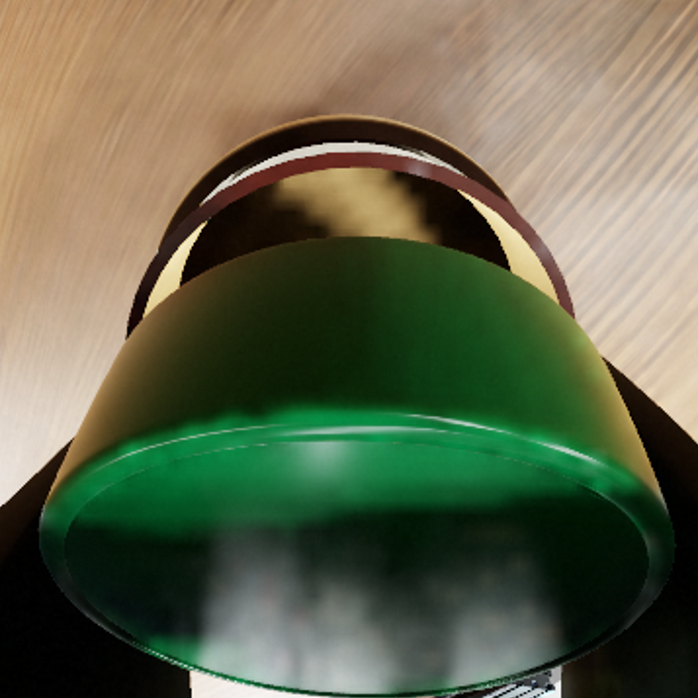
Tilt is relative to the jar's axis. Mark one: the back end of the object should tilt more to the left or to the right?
right
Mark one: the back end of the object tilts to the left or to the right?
left
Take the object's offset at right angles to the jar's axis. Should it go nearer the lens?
Yes
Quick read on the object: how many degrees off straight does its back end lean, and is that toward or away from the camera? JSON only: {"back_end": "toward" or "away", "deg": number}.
{"back_end": "away", "deg": 8}
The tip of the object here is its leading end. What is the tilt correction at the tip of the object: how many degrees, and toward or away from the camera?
8° away from the camera
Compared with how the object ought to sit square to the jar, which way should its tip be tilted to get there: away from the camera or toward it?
Away from the camera
